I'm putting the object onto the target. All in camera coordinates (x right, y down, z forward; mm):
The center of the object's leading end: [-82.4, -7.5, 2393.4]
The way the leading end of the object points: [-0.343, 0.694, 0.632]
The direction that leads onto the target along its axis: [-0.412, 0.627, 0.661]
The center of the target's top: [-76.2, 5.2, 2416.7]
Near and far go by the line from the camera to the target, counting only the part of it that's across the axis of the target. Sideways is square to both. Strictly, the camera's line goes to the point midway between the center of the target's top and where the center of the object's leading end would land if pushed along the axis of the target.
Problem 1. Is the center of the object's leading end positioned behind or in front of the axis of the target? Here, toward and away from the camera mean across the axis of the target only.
in front

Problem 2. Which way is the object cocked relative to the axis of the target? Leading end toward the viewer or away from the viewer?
toward

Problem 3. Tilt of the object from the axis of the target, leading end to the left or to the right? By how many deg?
right, 5°

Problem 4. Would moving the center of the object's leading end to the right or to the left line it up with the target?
right
